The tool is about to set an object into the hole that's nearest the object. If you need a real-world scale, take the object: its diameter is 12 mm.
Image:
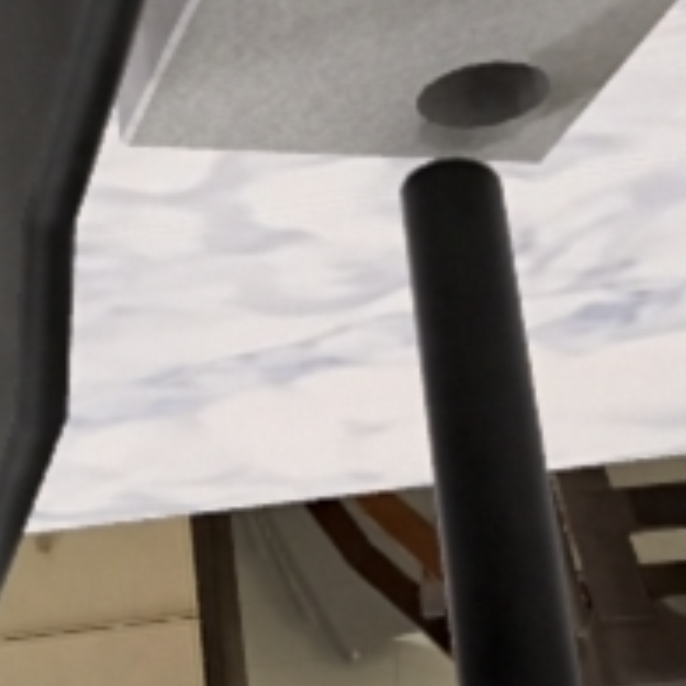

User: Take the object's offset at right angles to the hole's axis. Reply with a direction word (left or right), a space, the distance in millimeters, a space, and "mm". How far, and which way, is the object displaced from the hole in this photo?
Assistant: left 5.8 mm
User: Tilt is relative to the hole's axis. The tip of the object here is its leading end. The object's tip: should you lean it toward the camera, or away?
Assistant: toward
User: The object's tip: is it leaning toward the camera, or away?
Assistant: away
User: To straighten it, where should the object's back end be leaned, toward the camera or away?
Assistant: It should be leaned away from the camera.
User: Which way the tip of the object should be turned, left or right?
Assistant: It should be turned to the left.
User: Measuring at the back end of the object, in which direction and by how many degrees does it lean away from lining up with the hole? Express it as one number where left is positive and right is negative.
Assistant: +2°
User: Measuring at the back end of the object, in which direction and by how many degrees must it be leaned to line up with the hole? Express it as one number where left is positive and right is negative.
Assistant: -2°
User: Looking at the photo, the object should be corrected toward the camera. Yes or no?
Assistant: Yes
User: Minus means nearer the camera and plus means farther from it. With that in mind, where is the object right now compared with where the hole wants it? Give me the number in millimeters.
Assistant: +8.1 mm
